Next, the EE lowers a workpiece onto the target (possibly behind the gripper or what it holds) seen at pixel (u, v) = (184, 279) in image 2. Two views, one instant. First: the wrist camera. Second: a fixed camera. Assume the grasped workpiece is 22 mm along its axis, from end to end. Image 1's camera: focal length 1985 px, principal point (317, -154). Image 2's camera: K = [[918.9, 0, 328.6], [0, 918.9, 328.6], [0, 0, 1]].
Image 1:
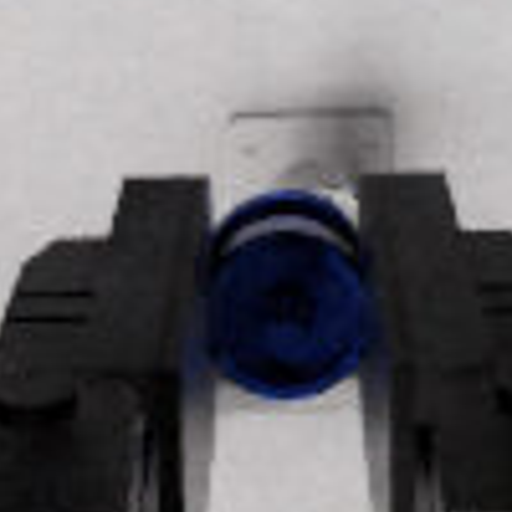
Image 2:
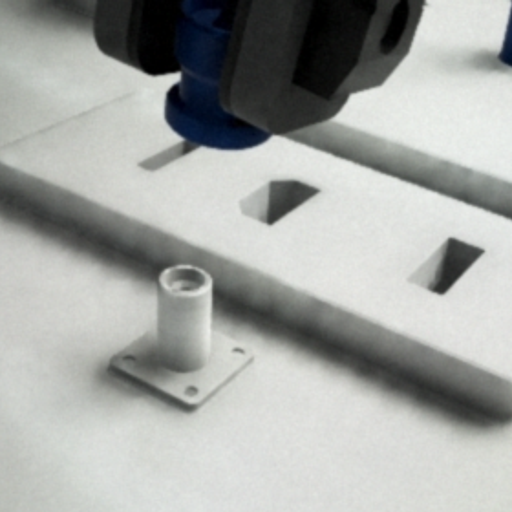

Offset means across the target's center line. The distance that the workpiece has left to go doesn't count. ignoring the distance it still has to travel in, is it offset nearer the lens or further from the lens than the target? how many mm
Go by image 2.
nearer the lens, 6.3 mm
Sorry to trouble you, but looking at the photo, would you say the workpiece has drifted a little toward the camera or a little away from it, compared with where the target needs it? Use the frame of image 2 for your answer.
toward
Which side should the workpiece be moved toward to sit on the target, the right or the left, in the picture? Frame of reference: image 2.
left
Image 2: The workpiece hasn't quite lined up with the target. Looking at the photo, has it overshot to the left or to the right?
It has overshot to the right.
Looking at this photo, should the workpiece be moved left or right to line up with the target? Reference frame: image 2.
It should be moved left.
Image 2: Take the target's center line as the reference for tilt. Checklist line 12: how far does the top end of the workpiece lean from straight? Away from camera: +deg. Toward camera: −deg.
-4°
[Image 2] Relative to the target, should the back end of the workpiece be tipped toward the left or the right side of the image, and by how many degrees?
Toward the left side, 4 degrees
